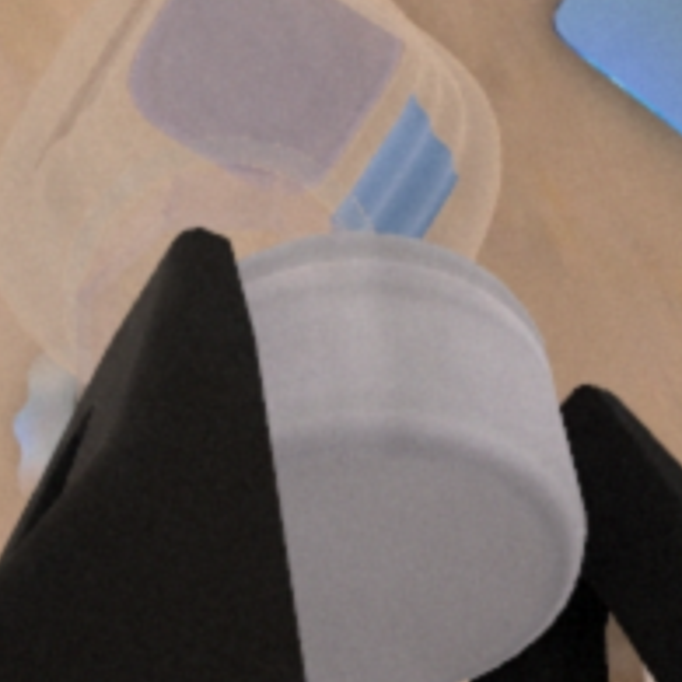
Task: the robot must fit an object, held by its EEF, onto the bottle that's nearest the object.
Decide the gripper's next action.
Tilt the object's back end 22.5° toward the camera, pivoting on its leading end. Shift the object 11.1 mm left and 1.8 mm away from the camera. Then push it straight on.
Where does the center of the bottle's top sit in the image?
(221, 352)
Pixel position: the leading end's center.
(349, 370)
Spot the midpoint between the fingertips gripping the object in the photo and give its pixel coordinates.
(372, 365)
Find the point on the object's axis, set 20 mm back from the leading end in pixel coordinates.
(360, 566)
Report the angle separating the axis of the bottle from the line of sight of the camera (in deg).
20.4°
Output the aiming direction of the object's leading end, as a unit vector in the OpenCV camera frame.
[-0.08, -0.58, 0.81]
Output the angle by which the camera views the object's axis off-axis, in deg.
43.5°
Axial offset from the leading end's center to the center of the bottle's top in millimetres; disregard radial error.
8.2 mm
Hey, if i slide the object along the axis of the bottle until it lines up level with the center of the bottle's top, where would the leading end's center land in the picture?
(346, 336)
